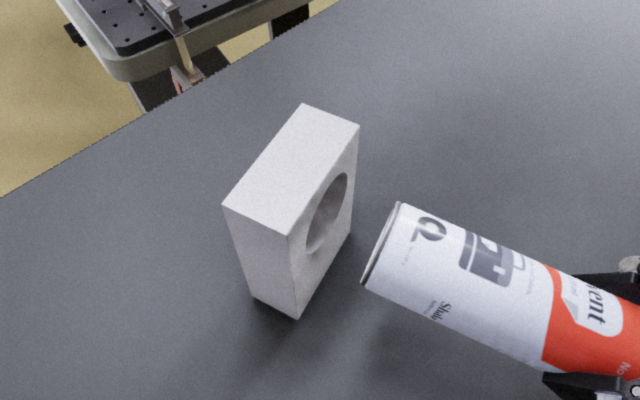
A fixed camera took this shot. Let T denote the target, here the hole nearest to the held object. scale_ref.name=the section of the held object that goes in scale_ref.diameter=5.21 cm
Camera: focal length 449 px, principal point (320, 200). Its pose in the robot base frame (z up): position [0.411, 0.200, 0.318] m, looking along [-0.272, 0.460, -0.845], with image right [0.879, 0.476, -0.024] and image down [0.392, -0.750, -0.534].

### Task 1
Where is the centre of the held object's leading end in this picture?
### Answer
(378, 242)
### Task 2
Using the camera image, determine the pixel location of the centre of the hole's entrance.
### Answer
(327, 213)
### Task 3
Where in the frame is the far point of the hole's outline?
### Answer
(336, 217)
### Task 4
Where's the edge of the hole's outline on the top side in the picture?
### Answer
(345, 173)
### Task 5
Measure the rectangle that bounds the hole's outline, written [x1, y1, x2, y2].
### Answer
[305, 172, 347, 253]
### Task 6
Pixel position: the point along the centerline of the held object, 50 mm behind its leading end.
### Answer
(462, 280)
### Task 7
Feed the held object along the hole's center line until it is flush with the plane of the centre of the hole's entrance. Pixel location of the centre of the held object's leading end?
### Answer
(320, 216)
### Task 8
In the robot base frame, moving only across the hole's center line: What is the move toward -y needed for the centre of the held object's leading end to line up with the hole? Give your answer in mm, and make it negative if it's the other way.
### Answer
-8.2
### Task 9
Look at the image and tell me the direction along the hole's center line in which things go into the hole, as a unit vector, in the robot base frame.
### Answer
[-1.00, 0.00, 0.00]
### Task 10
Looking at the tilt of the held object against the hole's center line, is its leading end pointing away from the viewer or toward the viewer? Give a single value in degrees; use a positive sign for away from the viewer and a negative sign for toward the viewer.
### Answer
-8
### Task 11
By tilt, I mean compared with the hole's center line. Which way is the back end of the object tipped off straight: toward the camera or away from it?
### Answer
The back end is tipped away from the camera.
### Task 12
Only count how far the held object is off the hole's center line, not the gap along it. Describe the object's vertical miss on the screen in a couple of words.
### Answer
Too far down
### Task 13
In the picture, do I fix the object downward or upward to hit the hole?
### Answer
Fix it upward in the picture.
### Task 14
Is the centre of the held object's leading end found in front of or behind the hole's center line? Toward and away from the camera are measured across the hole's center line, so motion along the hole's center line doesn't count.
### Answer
In front
